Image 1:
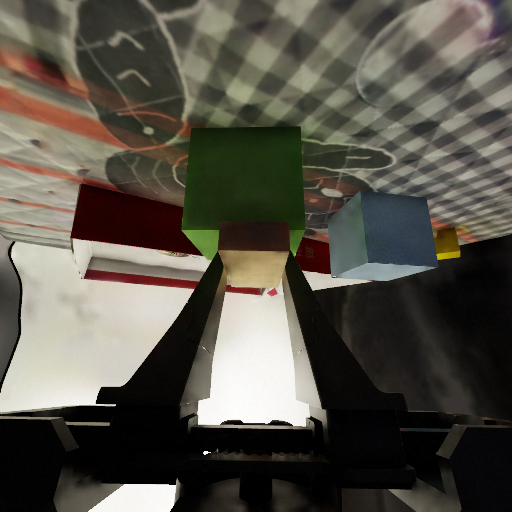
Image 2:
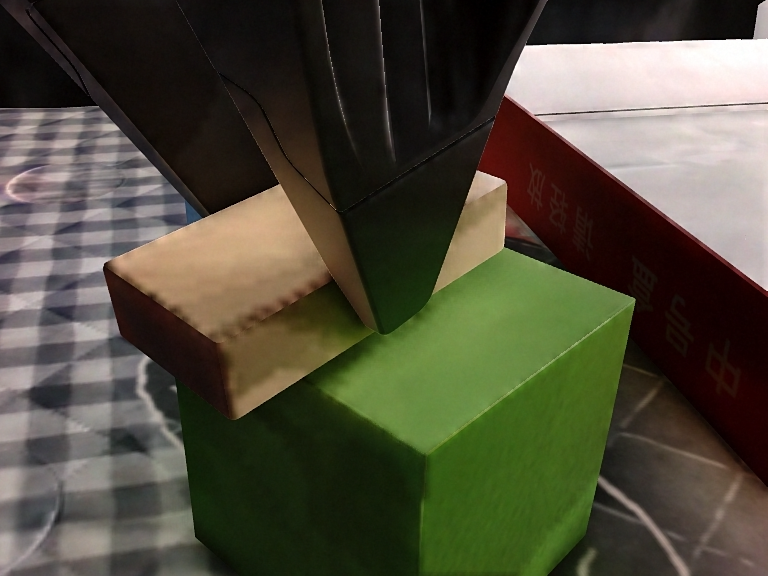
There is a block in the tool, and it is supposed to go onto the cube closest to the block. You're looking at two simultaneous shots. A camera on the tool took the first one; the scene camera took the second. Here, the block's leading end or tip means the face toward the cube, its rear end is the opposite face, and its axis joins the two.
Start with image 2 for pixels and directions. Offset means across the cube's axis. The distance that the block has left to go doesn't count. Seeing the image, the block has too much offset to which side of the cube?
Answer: The left

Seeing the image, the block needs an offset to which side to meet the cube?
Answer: The right

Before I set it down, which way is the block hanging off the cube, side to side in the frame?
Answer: Left

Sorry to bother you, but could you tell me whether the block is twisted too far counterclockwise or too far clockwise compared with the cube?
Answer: Clockwise

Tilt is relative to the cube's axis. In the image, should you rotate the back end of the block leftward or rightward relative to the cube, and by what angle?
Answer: Rightward, 3.8°

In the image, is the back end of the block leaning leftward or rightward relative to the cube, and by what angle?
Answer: Leftward, 3.8°

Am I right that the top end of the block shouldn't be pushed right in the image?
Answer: No

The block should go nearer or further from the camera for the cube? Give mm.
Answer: Further, 6.7 mm.

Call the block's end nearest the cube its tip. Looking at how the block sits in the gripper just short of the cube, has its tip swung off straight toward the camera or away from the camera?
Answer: Its tip has swung 3.9° away from the camera.

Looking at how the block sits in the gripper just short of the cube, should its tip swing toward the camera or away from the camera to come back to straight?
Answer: Its tip should swing 3.9° toward the camera.
